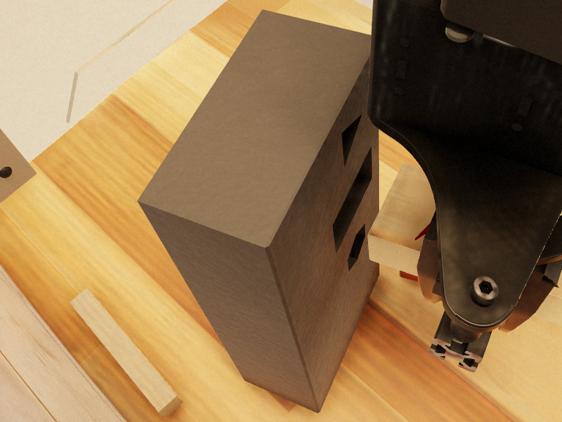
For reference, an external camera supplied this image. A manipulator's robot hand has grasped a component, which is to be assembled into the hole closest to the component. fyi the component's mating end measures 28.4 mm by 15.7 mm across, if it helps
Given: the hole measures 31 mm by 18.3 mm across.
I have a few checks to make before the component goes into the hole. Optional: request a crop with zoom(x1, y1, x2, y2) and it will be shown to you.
zoom(280, 100, 470, 290)
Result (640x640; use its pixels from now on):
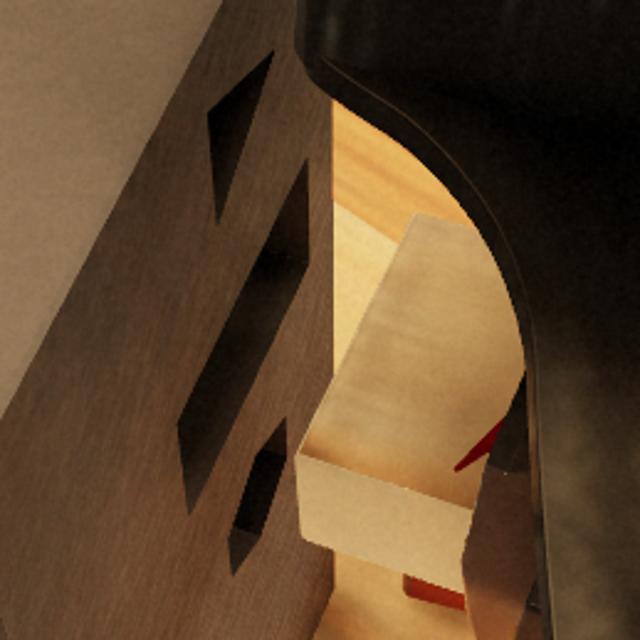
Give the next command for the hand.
Tilt the component's tail end 4 deg away from the camera, pivoting on its leading end. Then guide it straight in.
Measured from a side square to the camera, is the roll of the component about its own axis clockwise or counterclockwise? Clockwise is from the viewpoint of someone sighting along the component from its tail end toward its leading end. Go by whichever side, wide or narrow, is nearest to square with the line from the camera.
clockwise
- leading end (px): (354, 373)
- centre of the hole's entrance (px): (247, 337)
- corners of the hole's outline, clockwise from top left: (307, 153), (310, 263), (188, 519), (176, 423)
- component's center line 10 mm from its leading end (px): (458, 406)
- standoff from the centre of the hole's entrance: 10.5 mm
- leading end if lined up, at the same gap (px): (354, 372)
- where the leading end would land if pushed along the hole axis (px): (247, 339)
